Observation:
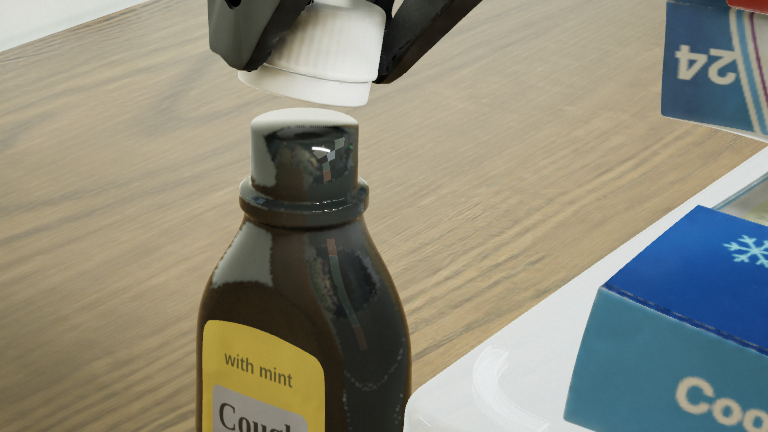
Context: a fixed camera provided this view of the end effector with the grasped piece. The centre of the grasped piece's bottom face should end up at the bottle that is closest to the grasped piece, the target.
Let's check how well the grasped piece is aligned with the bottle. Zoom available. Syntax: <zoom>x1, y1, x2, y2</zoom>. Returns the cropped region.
<zoom>200, 0, 410, 210</zoom>
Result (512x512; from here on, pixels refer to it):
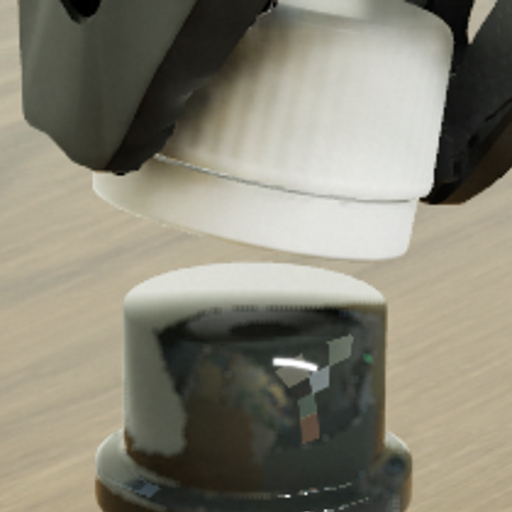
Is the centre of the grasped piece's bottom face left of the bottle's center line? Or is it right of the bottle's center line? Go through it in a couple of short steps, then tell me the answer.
Bottom at [248, 221], bottle at [255, 304]
Gap along the axis ≈ 8.2 mm
Pushed straight on, it lands at [248, 307]
Its miss has a component of 6.7 px left
Scale that way ≈ 11.04 px/mm
Offset = 6.7 / 11.04 = 0.6 mm
Final answer: left
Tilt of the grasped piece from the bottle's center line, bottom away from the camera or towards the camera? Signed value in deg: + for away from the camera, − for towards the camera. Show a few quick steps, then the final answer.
If it were straight, the grasped piece would be seen about 72° from end-on
It's seen about 80° from end-on
Its rear end leans 80 - 72 = 8° away from the camera, so its bottom points towards the camera
Final answer: -8
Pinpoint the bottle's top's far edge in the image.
[255, 261]
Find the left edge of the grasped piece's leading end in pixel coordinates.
[90, 187]
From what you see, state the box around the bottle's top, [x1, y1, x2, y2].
[123, 262, 386, 349]
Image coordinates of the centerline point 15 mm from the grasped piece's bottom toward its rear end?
[283, 59]
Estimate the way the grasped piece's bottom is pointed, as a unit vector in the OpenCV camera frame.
[-0.21, 0.95, 0.21]
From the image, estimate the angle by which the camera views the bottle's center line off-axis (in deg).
71°
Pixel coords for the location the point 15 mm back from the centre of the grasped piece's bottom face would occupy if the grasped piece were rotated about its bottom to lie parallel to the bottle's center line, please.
[249, 60]
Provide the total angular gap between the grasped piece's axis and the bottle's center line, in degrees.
14°
